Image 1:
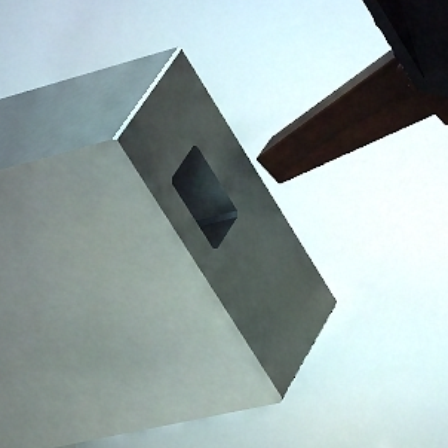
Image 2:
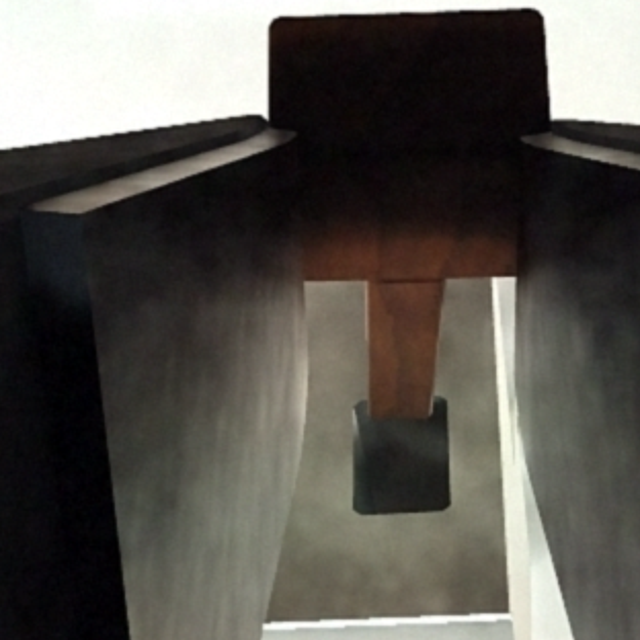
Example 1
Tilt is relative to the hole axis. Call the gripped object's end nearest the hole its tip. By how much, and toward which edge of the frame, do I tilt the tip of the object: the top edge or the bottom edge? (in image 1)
10.6° toward the top edge
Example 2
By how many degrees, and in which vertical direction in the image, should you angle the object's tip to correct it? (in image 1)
10.6° up
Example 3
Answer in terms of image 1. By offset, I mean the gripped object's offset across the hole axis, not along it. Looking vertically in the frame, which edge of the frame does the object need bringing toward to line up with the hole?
The bottom edge
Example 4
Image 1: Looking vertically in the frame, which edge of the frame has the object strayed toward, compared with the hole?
The top edge
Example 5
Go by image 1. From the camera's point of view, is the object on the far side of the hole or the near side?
The near side
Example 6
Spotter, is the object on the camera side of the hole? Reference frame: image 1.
Yes
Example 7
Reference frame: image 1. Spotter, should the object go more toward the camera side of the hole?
No
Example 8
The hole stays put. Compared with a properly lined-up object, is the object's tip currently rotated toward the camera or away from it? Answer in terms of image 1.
The tip is rotated 12.7° away from the camera.
